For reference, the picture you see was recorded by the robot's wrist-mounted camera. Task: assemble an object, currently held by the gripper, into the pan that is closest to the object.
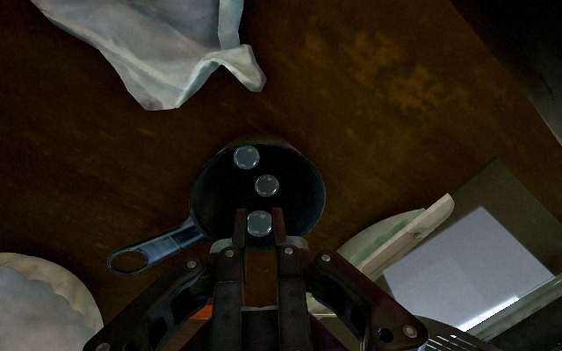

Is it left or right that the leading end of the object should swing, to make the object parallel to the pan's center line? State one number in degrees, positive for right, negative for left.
0
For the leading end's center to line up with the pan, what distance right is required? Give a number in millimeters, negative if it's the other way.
-0.9
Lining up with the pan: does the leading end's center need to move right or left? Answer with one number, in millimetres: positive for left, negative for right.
0.9
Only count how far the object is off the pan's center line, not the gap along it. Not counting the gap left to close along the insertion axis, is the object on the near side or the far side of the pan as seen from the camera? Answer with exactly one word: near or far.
far
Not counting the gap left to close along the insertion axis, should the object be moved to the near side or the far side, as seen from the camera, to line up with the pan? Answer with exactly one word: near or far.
near
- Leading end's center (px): (259, 220)
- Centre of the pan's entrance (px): (258, 202)
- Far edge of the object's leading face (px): (259, 231)
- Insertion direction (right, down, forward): [-0.06, -0.49, 0.87]
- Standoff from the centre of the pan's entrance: 6.0 mm
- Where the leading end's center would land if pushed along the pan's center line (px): (259, 215)
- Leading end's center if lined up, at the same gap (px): (258, 208)
